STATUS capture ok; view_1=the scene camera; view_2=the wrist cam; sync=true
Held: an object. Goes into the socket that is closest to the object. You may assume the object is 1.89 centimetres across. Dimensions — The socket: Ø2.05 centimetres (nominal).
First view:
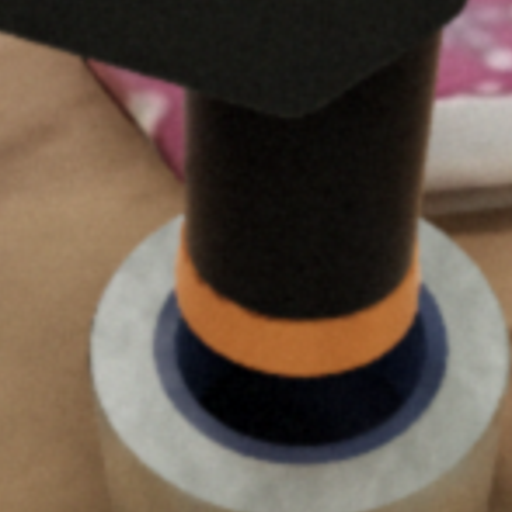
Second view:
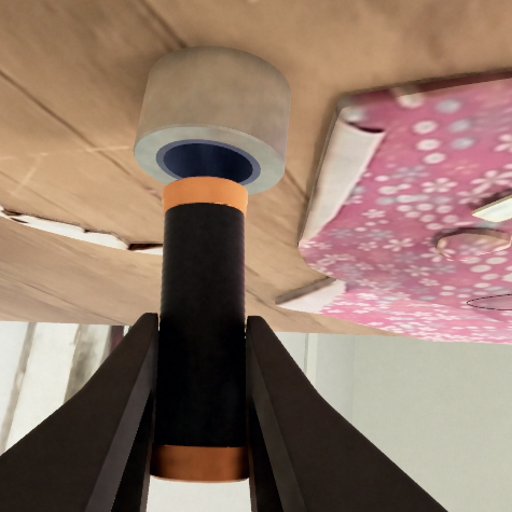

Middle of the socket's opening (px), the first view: (302, 342)
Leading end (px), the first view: (297, 291)
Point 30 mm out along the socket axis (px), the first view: (302, 82)
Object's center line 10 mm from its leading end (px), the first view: (303, 197)
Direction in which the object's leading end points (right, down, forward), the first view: [-0.14, 0.64, 0.75]
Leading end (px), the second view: (204, 191)
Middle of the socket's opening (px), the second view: (207, 165)
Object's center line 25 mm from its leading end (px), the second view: (202, 304)
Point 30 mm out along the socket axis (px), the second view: (188, 294)
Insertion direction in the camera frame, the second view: [0.14, -0.91, 0.40]
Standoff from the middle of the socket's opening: 6.6 mm
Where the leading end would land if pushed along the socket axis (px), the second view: (208, 165)
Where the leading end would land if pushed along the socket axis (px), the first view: (298, 340)
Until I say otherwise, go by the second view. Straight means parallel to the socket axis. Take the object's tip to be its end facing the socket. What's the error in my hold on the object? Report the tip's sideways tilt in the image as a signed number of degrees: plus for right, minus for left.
-7°
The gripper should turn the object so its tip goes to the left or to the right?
So the tip goes to the right.
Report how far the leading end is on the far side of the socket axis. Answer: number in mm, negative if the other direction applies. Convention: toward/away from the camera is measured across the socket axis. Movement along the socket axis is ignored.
-0.3
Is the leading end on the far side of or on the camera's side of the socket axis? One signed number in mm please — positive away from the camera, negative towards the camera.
-0.3
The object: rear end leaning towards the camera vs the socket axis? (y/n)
No
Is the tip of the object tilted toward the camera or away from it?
toward
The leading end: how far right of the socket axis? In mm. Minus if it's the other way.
0.2
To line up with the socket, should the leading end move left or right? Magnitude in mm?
0.2 mm left
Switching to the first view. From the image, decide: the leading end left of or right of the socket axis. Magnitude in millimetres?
0.3 mm left
